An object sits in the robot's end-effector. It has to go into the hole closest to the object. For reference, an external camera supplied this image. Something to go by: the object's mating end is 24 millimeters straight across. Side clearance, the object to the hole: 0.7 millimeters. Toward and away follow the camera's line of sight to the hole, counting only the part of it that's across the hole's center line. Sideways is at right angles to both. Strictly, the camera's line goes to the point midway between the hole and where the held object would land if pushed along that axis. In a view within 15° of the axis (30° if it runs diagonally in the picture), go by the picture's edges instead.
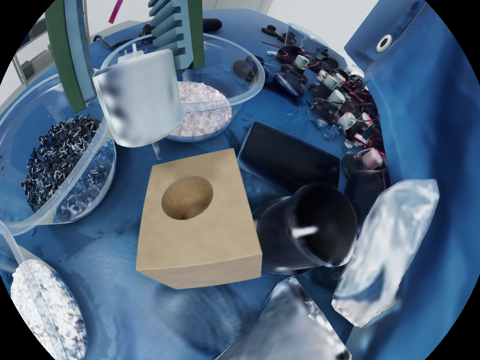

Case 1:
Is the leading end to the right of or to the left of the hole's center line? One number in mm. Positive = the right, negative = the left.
-2.9
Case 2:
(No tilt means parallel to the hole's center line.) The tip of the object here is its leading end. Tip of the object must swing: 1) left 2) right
2
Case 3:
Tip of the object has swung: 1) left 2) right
1
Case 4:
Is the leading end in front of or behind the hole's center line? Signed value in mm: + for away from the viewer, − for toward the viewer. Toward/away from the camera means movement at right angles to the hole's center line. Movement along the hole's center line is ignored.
-0.1
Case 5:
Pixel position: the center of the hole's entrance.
(186, 196)
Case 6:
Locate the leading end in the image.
(160, 158)
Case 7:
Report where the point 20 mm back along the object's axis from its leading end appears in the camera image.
(143, 107)
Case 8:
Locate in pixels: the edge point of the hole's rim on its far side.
(177, 179)
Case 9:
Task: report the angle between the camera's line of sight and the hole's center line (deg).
43
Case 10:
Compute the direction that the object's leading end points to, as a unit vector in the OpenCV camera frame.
[0.02, 0.71, 0.71]
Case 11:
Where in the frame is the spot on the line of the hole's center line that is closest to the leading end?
(167, 154)
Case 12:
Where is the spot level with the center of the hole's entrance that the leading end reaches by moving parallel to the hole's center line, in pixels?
(181, 199)
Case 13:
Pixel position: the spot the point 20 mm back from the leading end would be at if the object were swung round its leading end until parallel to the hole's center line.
(138, 109)
